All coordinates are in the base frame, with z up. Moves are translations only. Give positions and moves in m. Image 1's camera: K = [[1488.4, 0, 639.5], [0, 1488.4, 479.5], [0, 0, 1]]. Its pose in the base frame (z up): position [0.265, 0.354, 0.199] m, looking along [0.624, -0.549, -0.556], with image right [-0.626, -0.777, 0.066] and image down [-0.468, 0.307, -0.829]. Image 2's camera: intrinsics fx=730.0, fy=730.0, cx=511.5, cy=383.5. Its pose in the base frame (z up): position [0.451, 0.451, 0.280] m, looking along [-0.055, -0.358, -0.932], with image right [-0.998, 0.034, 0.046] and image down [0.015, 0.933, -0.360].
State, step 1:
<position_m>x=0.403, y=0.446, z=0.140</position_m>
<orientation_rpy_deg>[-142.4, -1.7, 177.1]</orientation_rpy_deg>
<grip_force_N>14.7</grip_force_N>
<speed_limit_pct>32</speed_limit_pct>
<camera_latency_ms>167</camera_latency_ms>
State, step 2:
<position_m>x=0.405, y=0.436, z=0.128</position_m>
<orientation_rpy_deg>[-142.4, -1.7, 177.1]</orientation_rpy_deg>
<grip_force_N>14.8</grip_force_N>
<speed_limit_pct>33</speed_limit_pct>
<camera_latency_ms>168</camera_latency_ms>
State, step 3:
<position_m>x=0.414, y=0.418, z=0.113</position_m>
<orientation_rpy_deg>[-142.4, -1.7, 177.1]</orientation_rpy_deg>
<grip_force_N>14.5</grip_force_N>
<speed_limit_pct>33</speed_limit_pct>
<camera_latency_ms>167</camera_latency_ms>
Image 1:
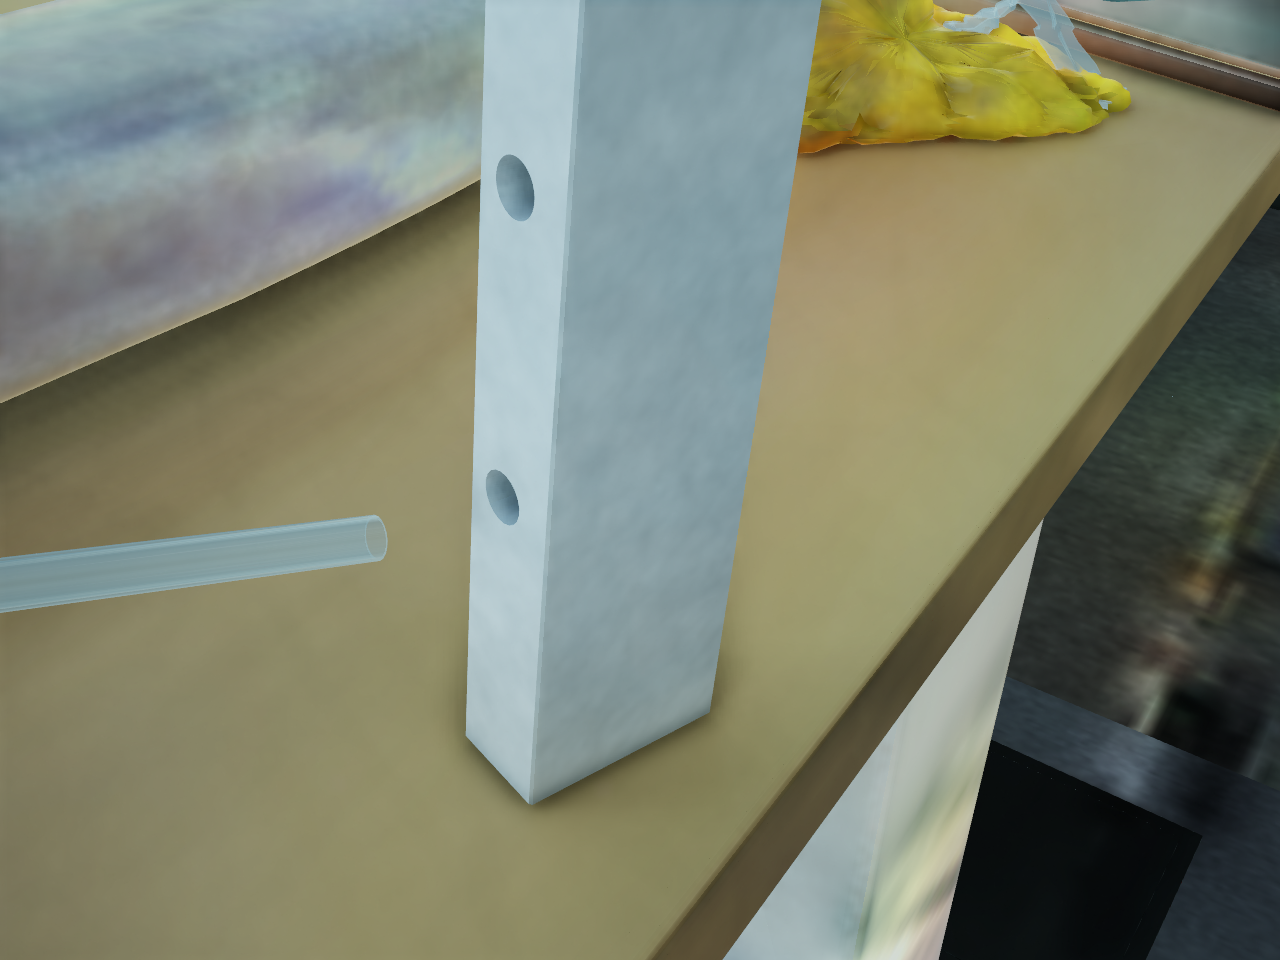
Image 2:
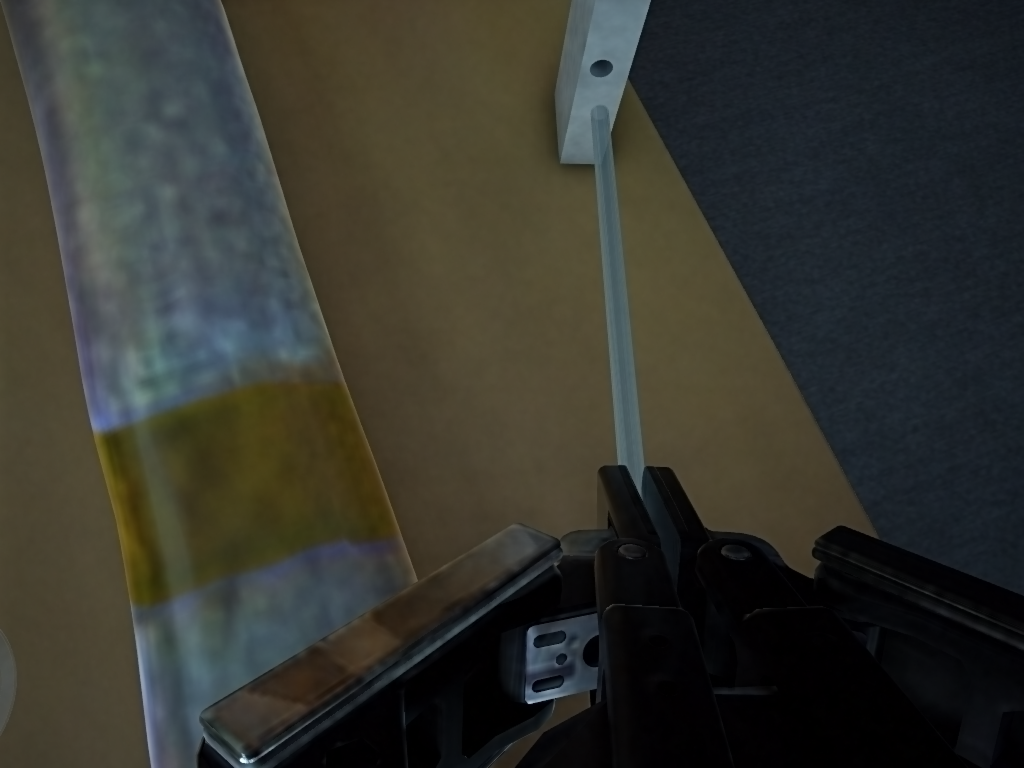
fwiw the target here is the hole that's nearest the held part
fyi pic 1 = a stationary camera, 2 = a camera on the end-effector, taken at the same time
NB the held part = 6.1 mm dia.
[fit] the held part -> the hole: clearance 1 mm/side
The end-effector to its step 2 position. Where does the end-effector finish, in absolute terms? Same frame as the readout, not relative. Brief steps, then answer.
Now at x=0.414, y=0.418, z=0.113
Move by x=-0.009, y=0.018, z=0.015
x: 0.414 - 0.009 = 0.405
y: 0.418 + 0.018 = 0.436
z: 0.113 + 0.015 = 0.128
Answer: x=0.405, y=0.436, z=0.128
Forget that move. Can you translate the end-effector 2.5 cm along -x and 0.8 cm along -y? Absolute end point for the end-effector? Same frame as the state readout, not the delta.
x=0.389, y=0.410, z=0.113
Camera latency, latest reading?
167 ms
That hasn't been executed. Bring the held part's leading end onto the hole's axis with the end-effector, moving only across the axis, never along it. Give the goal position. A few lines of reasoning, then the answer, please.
Now at x=0.414, y=0.418, z=0.113
Move by x=-0.002, y=0.000, z=0.000
x: 0.414 - 0.002 = 0.412
y: 0.418 + 0.000 = 0.418
z: 0.113 + 0.000 = 0.113
Answer: x=0.412, y=0.418, z=0.113
